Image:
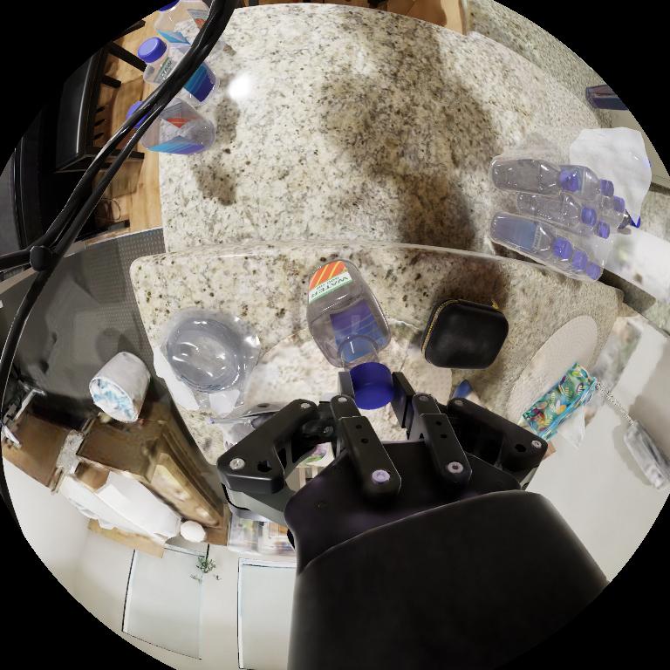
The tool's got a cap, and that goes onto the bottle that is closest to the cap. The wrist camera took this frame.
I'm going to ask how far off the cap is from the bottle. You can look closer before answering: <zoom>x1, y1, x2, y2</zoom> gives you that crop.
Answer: <zoom>310, 320, 410, 420</zoom>
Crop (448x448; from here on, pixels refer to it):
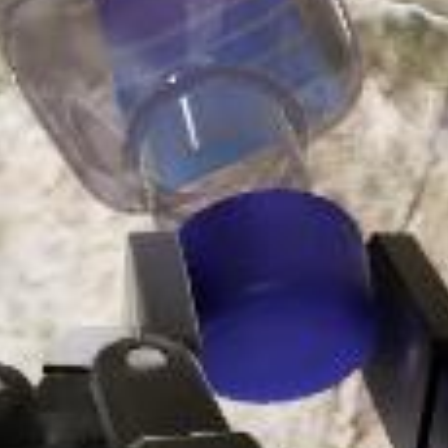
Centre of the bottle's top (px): (233, 204)
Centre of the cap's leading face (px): (264, 257)
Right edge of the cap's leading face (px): (363, 235)
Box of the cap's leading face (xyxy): [164, 186, 364, 320]
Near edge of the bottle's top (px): (212, 140)
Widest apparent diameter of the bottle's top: 164 px
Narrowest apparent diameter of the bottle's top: 126 px
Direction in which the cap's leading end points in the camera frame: [-0.01, -0.63, 0.77]
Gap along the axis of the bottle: 8 mm
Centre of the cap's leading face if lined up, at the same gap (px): (242, 235)
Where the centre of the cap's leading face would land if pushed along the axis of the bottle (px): (254, 226)

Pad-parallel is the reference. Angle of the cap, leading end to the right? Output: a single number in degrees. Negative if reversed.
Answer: 0

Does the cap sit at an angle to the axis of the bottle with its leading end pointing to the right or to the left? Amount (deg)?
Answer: 8° right

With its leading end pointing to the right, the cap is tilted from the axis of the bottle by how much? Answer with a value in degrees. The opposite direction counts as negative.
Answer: 8

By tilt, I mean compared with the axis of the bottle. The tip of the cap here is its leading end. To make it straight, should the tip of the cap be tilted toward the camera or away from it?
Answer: The tip should be tilted 6° away from the camera.

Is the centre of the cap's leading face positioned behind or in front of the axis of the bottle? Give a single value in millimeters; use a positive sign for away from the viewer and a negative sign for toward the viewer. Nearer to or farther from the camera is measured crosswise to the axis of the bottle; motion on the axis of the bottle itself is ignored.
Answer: 6
